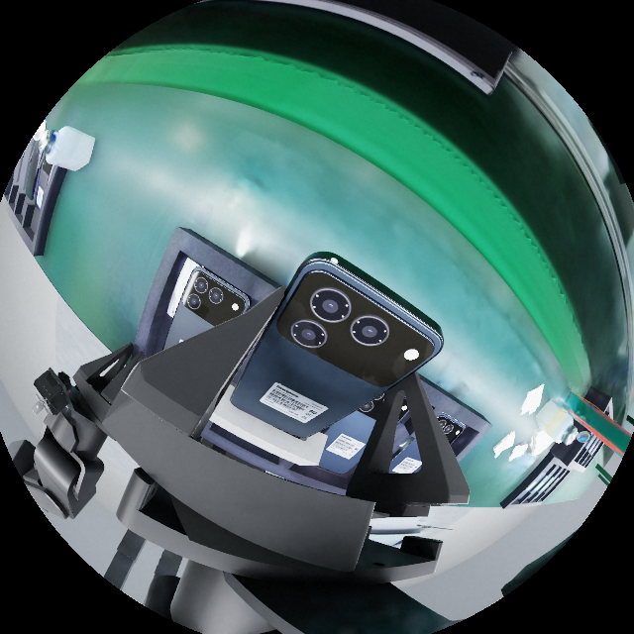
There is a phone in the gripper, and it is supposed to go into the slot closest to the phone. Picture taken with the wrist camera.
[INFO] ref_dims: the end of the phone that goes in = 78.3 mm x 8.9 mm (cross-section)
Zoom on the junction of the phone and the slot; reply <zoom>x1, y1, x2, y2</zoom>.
<zoom>130, 190, 460, 520</zoom>
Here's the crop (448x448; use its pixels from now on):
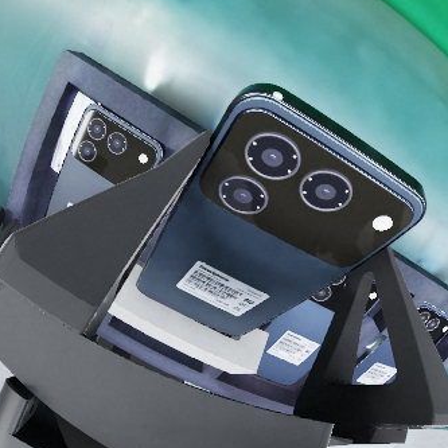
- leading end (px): (188, 311)
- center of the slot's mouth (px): (191, 310)
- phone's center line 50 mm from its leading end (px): (216, 286)
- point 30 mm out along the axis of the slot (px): (205, 301)
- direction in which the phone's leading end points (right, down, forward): [-0.46, 0.63, 0.62]
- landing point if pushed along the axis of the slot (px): (187, 312)
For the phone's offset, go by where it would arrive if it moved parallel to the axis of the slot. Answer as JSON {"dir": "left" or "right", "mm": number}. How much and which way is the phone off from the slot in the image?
{"dir": "left", "mm": 2.7}
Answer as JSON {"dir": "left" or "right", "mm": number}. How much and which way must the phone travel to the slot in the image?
{"dir": "right", "mm": 2.7}
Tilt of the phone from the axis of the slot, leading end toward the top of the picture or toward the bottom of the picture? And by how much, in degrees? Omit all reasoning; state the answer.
down, 7°
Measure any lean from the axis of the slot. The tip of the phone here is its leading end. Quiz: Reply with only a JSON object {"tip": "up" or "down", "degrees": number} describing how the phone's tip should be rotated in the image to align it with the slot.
{"tip": "up", "degrees": 7}
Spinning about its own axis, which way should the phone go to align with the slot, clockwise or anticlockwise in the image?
It should go clockwise.
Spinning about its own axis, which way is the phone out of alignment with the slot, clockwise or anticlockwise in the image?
It's out anticlockwise.
